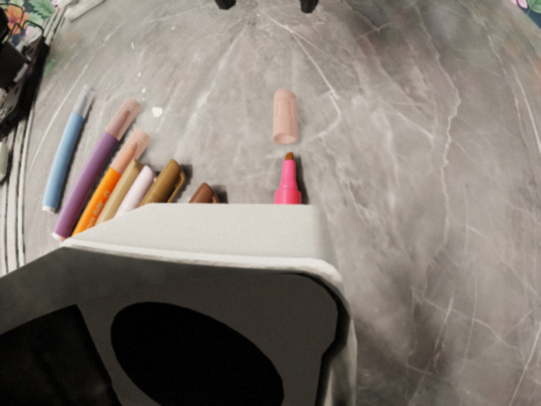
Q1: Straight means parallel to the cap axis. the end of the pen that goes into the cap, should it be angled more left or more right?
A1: left

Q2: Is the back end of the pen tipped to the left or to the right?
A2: left

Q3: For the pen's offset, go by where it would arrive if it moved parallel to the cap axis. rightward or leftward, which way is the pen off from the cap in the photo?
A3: rightward

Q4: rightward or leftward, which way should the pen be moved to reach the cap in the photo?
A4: leftward
